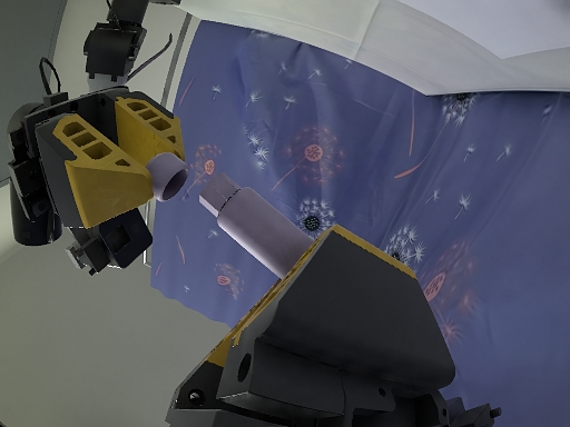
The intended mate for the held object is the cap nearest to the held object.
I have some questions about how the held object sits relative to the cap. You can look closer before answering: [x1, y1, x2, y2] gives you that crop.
[120, 100, 360, 340]
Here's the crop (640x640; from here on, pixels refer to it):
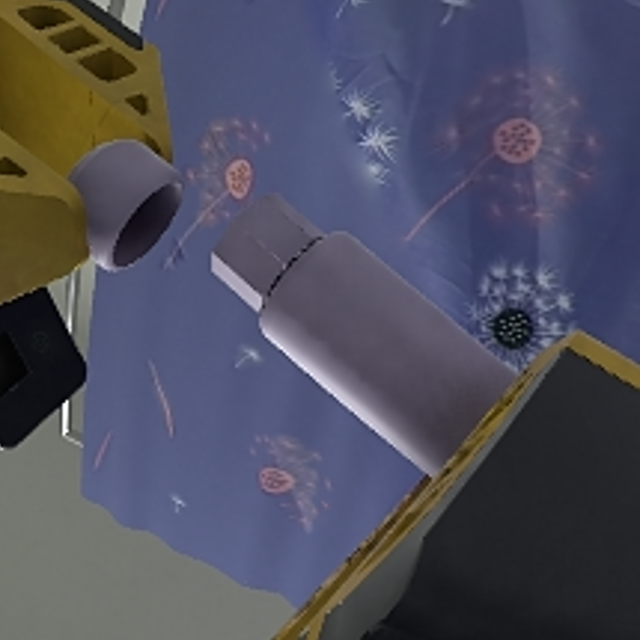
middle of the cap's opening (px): (147, 225)
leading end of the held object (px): (245, 232)
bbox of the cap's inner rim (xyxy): [111, 182, 182, 267]
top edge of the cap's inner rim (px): (179, 183)
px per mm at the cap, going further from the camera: 2.0
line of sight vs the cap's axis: 69°
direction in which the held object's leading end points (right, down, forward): [-0.77, -0.64, 0.06]
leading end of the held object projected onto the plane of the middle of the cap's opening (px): (176, 179)
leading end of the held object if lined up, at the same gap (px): (215, 278)

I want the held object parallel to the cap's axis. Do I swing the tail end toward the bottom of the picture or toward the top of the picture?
up

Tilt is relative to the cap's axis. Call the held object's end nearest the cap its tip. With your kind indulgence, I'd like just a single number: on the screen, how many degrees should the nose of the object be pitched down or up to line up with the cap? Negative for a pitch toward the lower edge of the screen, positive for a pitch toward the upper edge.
-4°

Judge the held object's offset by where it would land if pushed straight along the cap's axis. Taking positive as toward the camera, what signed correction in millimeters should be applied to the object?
-2.8 mm

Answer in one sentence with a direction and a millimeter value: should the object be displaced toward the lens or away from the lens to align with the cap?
It should be displaced 2.8 mm away from the lens.
